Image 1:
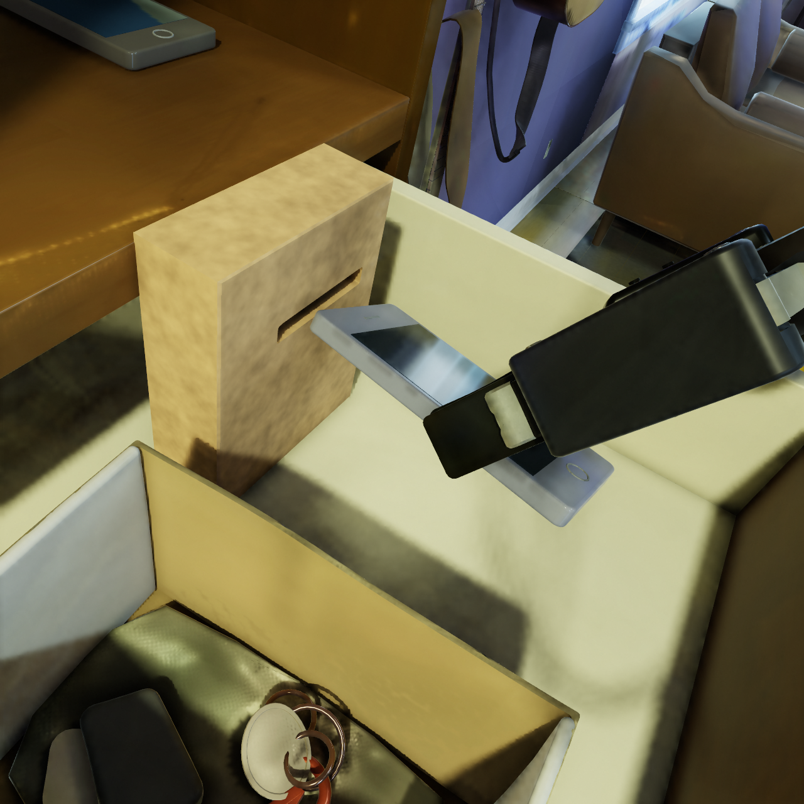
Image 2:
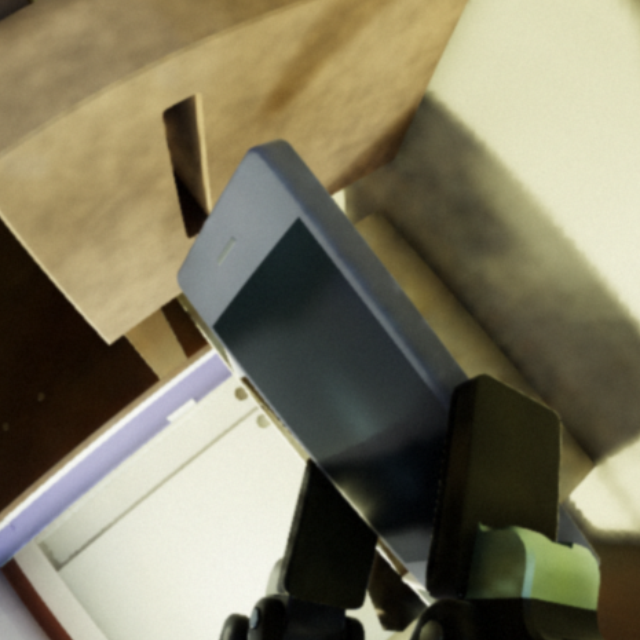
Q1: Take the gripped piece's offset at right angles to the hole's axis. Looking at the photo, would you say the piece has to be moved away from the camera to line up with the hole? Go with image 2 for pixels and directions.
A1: Yes

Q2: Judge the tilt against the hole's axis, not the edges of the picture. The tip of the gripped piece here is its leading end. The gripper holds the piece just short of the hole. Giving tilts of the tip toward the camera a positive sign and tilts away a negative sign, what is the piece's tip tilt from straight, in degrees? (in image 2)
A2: +8.8°

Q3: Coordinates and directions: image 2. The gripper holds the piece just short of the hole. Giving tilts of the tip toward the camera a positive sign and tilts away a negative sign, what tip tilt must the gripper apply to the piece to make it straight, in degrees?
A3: -8.8°

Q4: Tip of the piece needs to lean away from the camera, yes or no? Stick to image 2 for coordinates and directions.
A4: Yes
